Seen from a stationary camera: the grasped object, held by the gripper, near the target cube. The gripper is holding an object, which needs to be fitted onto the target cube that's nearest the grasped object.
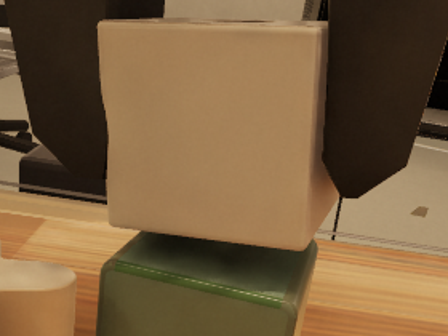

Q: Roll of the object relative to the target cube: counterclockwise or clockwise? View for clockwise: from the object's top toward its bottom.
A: Clockwise
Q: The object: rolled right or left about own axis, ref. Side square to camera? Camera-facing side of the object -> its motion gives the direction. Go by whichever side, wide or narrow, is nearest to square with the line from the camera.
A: Left
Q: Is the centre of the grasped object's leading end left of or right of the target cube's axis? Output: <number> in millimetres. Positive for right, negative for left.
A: 1
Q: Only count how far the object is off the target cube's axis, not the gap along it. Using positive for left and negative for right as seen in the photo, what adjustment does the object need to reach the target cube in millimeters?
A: +1 mm
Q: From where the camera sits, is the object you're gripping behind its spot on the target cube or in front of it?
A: Behind
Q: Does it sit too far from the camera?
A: Yes.
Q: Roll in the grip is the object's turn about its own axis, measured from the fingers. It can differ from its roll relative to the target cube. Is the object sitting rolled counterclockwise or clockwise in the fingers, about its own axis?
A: Clockwise
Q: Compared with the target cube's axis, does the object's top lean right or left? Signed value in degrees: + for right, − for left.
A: -8
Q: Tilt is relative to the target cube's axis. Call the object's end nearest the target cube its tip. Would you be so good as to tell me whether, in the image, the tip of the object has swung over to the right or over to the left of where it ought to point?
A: It has swung 8° over to the right.
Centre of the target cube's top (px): (221,246)
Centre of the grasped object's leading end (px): (233,211)
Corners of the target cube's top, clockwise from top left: (99,259), (165,203), (319,236), (297,305)
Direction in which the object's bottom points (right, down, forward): [-0.02, 0.93, 0.36]
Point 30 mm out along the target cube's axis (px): (250,54)
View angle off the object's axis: 73°
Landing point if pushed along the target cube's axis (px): (229,240)
